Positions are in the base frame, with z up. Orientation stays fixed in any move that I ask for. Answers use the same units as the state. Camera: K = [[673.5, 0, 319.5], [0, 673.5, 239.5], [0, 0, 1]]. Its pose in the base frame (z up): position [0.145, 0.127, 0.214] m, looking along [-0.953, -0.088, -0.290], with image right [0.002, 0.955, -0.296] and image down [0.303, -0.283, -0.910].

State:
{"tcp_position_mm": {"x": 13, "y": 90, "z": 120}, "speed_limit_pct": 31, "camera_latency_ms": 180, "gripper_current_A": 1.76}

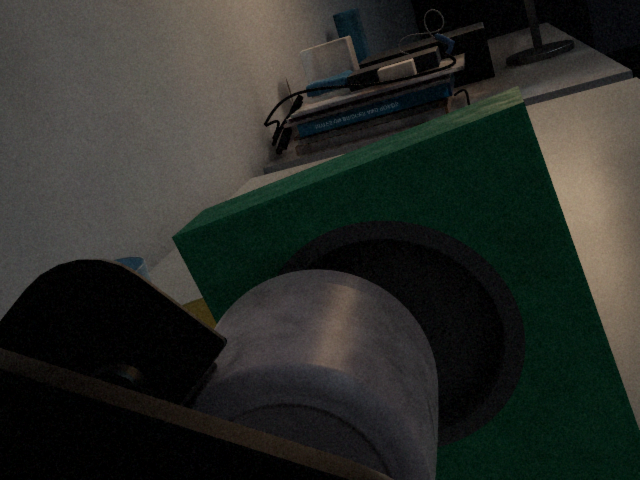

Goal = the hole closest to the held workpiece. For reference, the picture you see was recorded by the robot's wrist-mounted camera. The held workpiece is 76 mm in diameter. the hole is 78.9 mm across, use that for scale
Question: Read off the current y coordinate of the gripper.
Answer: 90 mm
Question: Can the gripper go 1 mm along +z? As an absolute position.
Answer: {"x": 13, "y": 90, "z": 121}
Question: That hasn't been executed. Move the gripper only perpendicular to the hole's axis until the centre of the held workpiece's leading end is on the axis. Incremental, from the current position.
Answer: {"x": 4, "y": 18, "z": -4}
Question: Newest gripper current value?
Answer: 1.76 A
